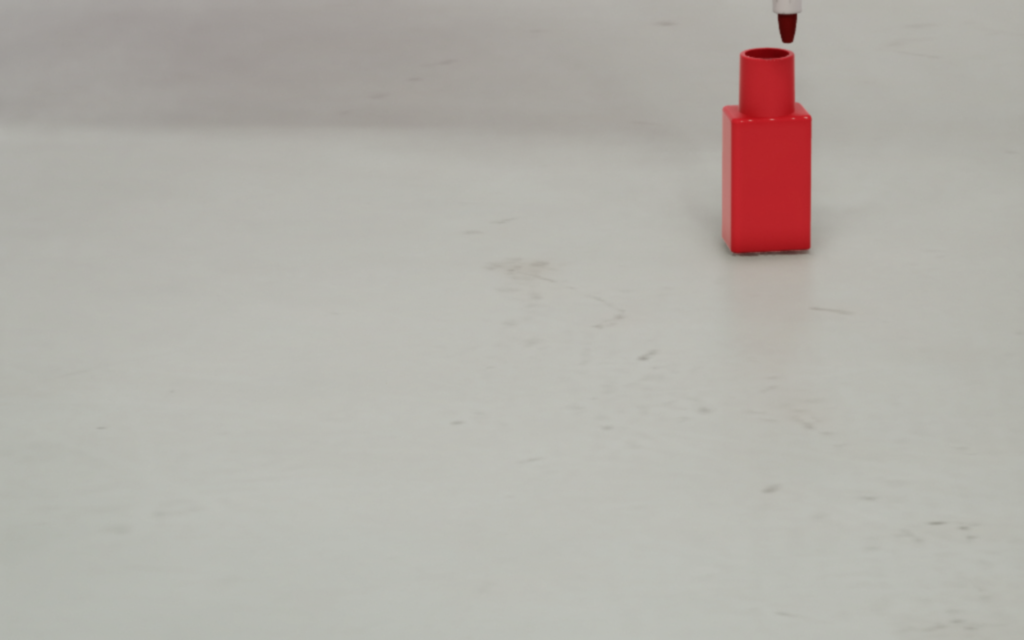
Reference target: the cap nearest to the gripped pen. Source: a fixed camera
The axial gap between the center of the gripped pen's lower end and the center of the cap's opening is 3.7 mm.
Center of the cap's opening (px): (767, 53)
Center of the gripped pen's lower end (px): (787, 42)
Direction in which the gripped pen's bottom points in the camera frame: [0.03, 0.96, 0.28]
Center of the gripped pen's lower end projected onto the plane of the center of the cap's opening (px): (787, 64)
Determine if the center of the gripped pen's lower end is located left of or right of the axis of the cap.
Right
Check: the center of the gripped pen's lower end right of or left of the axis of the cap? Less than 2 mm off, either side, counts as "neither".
Right
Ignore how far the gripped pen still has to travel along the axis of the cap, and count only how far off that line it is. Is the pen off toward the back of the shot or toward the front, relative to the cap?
Toward the front
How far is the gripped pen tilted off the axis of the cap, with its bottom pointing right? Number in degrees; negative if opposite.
+1
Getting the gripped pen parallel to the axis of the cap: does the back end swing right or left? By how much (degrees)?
Right, 1°
